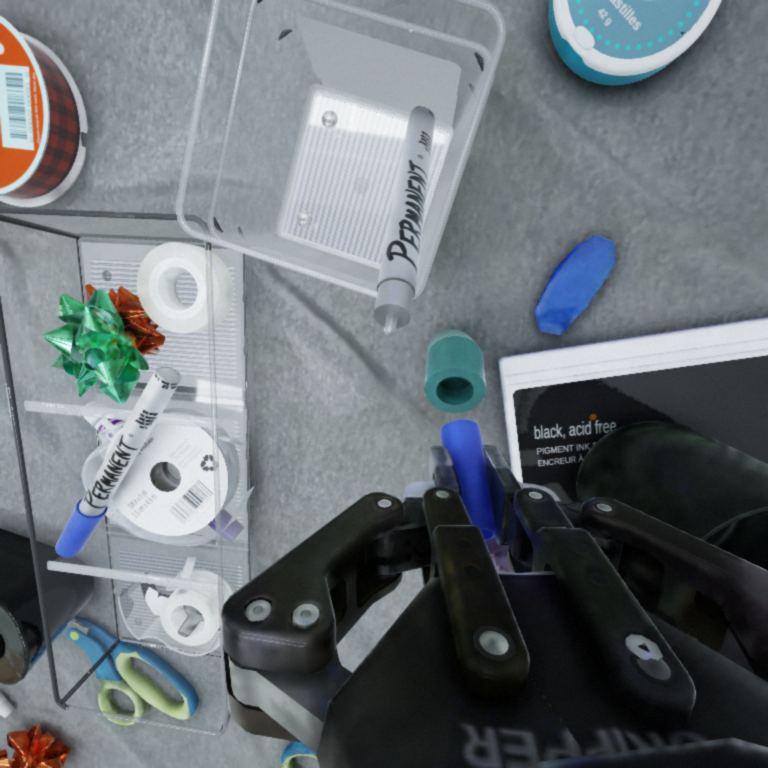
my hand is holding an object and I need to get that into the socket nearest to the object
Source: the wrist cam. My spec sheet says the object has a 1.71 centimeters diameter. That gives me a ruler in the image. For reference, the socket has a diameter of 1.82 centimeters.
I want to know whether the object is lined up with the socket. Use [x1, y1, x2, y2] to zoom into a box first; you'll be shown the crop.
[340, 330, 580, 570]
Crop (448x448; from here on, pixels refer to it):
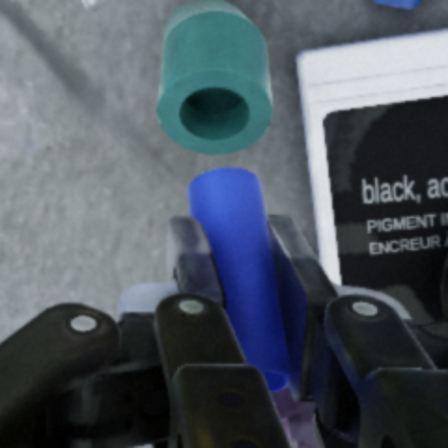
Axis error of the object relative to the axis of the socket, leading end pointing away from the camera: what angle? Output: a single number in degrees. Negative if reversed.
-11
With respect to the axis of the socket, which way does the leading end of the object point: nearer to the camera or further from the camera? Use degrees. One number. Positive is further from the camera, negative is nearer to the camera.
-11
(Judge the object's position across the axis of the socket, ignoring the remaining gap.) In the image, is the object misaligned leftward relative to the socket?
No
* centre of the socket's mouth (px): [214, 114]
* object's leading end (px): [223, 187]
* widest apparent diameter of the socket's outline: 70 px
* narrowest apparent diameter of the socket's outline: 52 px
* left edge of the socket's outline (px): [179, 114]
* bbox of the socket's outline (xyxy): [179, 87, 249, 139]
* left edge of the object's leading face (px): [186, 190]
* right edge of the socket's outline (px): [249, 114]
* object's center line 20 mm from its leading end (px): [235, 266]
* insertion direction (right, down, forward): [0.13, -0.64, 0.76]
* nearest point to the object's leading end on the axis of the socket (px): [214, 192]
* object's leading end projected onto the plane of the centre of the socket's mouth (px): [222, 108]
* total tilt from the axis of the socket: 13°
